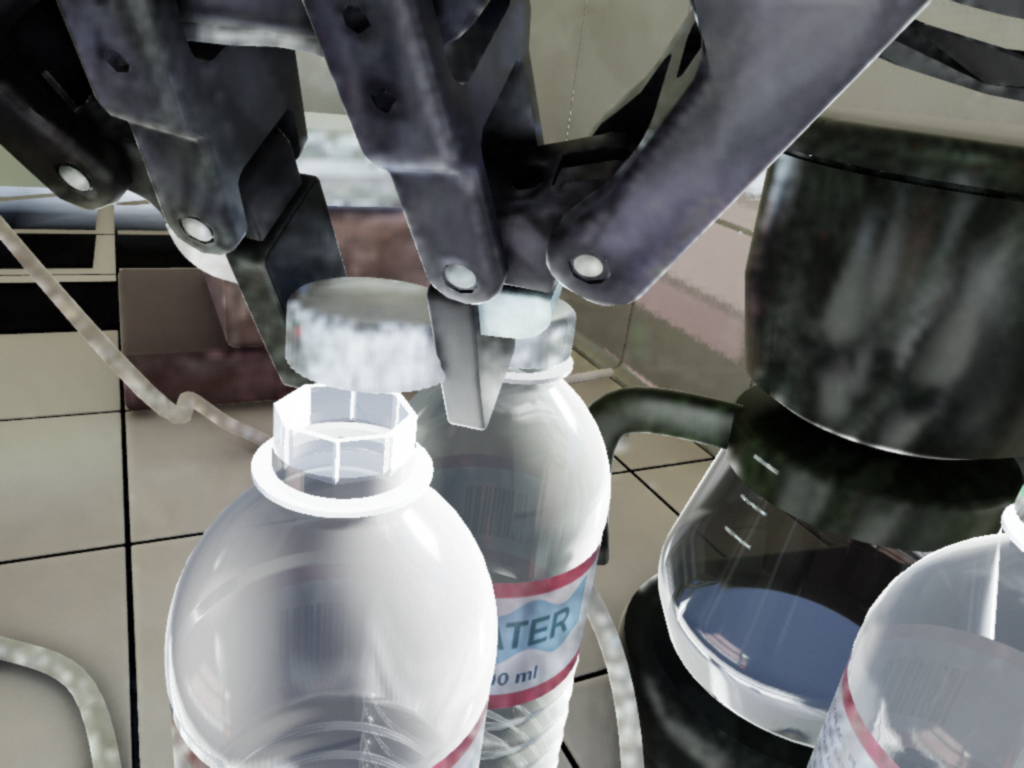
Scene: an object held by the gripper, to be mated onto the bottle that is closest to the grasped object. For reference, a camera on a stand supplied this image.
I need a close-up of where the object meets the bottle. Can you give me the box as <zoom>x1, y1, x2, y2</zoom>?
<zoom>210, 220, 490, 500</zoom>
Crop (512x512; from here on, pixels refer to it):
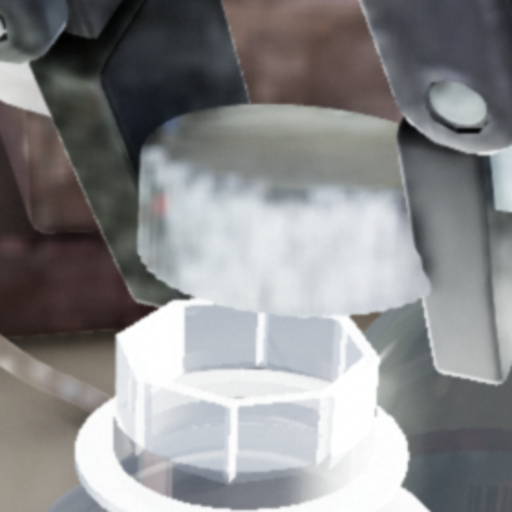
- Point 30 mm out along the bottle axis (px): (261, 36)
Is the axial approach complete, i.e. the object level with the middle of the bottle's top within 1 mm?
No
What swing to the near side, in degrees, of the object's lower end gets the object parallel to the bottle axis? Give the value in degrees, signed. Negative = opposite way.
-1.0
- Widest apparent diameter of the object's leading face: 313 px
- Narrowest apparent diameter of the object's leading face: 114 px
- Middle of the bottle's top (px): (249, 345)
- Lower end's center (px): (297, 255)
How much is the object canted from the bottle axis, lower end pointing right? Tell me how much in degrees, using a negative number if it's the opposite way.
-0.5
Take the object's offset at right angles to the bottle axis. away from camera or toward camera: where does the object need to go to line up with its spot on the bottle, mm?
toward camera, 5.8 mm
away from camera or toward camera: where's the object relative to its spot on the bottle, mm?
away from camera, 5.8 mm
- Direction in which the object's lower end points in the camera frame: [-0.13, 0.92, 0.38]
